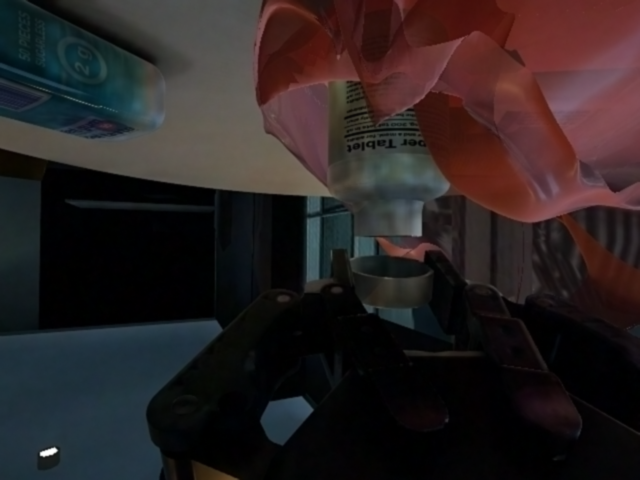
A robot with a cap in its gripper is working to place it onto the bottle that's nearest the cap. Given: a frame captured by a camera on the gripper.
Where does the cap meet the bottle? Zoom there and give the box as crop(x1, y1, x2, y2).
crop(310, 170, 470, 330)
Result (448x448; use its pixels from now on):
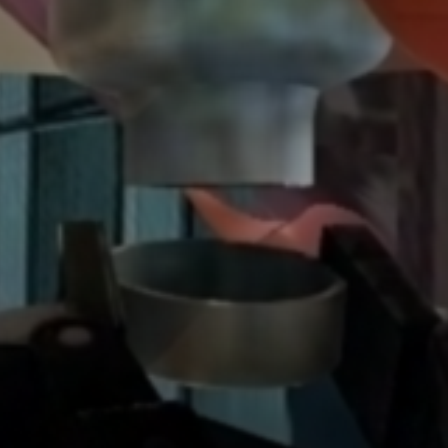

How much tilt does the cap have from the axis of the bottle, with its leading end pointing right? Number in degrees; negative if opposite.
4

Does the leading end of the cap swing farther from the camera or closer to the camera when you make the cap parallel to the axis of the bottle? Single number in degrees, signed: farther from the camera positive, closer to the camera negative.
12

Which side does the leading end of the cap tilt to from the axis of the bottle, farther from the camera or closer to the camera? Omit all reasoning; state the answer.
closer

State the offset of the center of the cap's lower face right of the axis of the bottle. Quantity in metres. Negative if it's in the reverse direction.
0.0002

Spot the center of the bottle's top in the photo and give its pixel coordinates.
(217, 185)

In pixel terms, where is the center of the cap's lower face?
(219, 267)

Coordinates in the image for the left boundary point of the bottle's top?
(123, 186)

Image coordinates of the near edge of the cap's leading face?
(217, 304)

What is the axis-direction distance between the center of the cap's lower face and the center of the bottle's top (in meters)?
0.0133

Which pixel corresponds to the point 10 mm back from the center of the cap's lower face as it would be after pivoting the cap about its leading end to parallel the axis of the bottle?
(219, 330)

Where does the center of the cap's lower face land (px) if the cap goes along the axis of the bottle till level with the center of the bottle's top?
(218, 184)
